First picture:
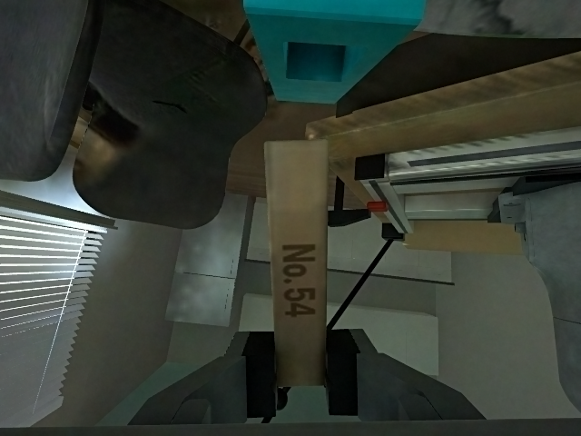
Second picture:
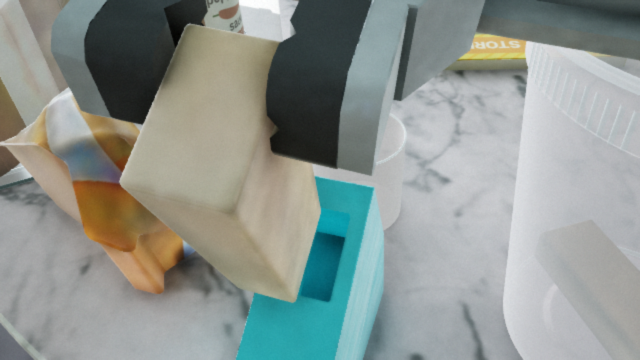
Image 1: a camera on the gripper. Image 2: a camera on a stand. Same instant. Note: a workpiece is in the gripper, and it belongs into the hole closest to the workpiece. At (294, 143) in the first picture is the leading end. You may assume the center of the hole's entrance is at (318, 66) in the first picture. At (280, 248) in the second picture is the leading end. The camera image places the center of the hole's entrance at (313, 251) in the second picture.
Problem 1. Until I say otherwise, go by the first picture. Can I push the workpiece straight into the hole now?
No. Swing the workpiece's rear end 5.2 deg to the left and 2.9 deg further from the camera, pivoting on its leading end. Shift the workpiece 5 mm to the right and 4 mm nearer to the camera. Then guide it straight in.
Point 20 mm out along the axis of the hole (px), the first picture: (311, 151)
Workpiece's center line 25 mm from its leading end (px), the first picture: (296, 227)
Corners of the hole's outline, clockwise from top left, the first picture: (282, 41), (369, 47), (341, 82), (286, 78)
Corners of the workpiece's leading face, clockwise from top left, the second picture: (266, 196), (322, 210), (295, 304), (236, 288)
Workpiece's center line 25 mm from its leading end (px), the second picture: (265, 219)
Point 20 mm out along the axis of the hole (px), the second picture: (299, 234)
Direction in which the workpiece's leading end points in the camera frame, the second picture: [0.06, 0.36, 0.93]
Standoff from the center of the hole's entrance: 18 mm
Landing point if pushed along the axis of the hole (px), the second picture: (294, 261)
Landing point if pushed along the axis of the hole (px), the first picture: (299, 70)
